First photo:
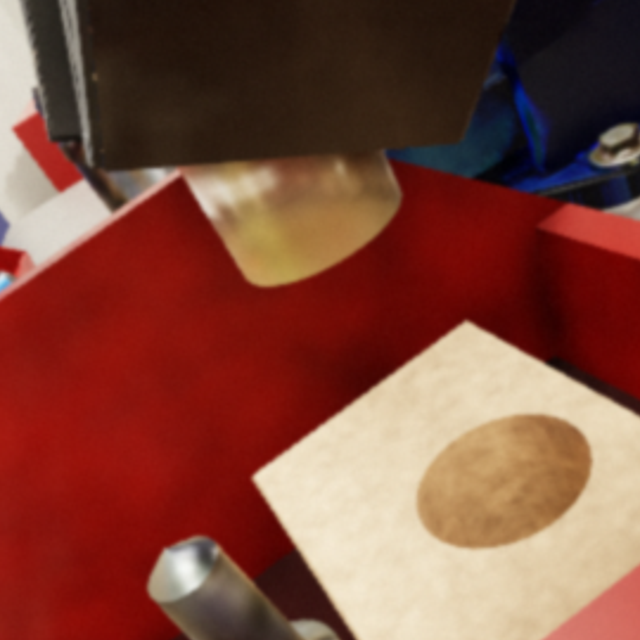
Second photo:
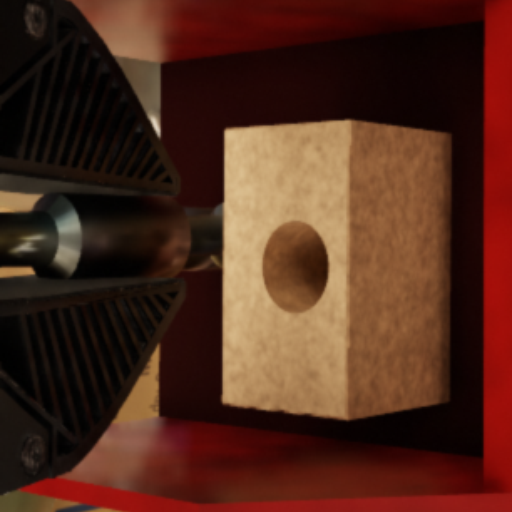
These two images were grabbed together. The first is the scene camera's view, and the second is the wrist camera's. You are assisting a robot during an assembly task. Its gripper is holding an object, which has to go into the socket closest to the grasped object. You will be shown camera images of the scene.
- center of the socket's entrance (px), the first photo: (499, 477)
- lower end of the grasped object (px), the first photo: (320, 231)
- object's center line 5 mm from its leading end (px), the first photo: (292, 178)
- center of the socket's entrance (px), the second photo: (294, 267)
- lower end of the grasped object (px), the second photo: (162, 237)
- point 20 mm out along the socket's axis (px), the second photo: (215, 268)
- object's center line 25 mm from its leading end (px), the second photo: (34, 239)
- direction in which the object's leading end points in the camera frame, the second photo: [0.54, -0.01, 0.84]
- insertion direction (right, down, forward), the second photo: [0.55, 0.01, 0.84]
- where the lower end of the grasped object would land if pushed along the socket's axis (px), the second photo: (285, 238)
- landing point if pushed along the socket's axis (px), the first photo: (450, 468)
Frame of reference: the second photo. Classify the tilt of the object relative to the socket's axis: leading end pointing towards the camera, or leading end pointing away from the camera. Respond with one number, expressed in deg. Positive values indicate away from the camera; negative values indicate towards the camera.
0
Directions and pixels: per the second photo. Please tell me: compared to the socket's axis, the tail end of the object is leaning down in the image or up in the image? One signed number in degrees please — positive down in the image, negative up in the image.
1
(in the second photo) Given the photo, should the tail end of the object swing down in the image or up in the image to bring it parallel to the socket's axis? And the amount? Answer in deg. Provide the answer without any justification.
up, 1 degree
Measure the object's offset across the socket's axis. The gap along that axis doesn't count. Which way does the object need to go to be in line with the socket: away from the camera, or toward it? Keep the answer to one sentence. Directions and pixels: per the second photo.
It needs to go toward the camera.
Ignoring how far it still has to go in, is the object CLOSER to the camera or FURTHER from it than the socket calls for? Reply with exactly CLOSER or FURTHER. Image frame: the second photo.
FURTHER
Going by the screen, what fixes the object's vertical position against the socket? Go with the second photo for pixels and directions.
Bring it lower
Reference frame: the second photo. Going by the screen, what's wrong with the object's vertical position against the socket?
It's high
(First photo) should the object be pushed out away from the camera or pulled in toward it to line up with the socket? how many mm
pulled in toward the camera, 5 mm
